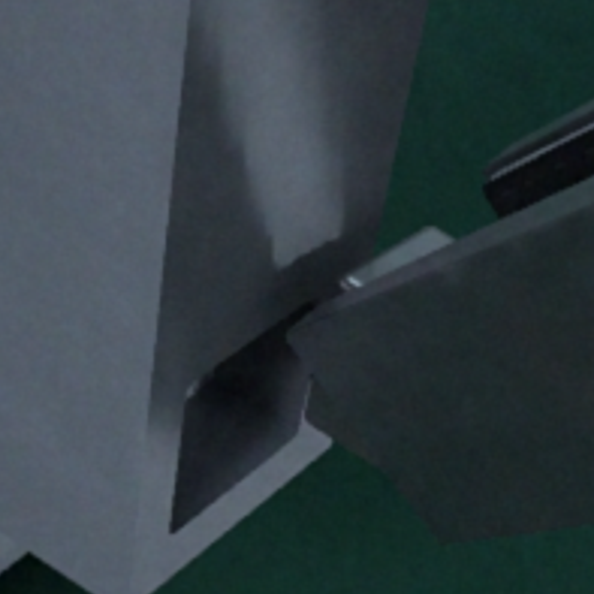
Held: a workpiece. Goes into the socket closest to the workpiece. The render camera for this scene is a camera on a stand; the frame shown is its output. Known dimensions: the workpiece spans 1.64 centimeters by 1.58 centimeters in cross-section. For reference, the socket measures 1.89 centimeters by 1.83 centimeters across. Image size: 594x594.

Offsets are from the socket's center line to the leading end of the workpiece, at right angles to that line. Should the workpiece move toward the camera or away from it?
toward
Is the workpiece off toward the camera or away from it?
away
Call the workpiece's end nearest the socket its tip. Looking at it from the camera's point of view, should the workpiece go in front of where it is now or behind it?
front
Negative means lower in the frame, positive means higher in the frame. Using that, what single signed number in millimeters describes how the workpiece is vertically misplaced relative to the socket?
+12.9 mm
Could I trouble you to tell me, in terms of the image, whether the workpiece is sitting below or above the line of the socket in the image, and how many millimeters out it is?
Above, 12.9 mm
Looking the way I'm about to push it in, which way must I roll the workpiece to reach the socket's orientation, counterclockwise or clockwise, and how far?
Counterclockwise, 5°.
